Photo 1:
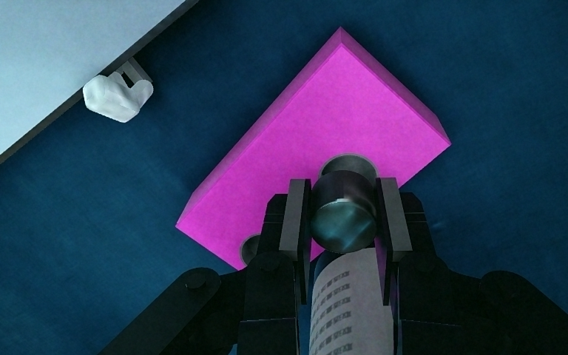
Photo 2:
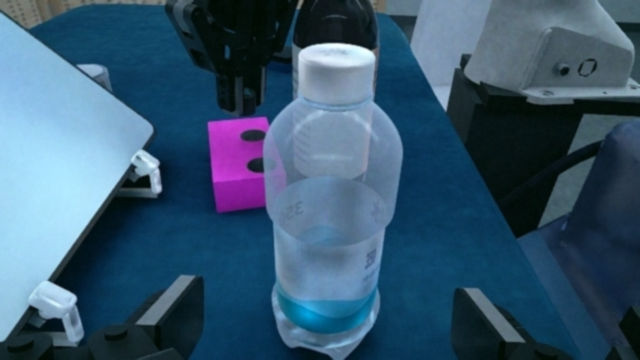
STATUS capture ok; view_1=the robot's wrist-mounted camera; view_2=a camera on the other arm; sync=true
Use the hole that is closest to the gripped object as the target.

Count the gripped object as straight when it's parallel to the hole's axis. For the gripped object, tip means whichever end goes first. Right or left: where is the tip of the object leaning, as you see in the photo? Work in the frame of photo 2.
left

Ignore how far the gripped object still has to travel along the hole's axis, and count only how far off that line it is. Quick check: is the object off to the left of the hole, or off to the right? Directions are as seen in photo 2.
It's off to the left.

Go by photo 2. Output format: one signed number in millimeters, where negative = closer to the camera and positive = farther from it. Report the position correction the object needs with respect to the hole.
-2.7

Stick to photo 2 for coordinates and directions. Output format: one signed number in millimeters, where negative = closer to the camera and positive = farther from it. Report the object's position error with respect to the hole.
2.7
